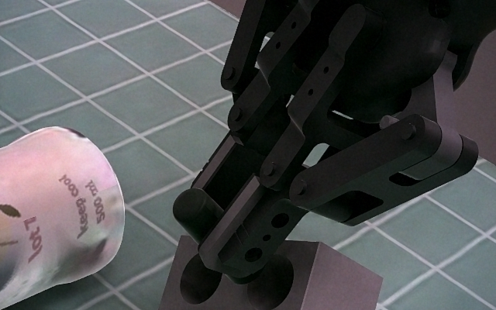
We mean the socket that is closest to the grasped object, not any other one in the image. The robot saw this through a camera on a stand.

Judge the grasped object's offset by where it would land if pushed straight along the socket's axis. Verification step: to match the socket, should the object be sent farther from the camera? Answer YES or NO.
NO
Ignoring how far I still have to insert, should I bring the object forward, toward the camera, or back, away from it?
I should bring it forward.
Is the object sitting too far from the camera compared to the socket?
Yes
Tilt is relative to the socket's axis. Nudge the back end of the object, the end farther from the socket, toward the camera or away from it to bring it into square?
Away from it
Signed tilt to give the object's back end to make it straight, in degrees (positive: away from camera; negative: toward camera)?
+4°
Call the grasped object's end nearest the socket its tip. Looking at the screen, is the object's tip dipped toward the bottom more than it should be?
Yes
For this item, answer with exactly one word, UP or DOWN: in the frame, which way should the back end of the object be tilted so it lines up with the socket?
DOWN
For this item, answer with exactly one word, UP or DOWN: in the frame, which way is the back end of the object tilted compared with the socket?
UP
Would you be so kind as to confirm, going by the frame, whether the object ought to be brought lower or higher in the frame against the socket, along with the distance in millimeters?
Lower, 1.6 mm
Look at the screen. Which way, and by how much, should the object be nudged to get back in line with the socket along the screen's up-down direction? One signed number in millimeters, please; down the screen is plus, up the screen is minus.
+1.6 mm
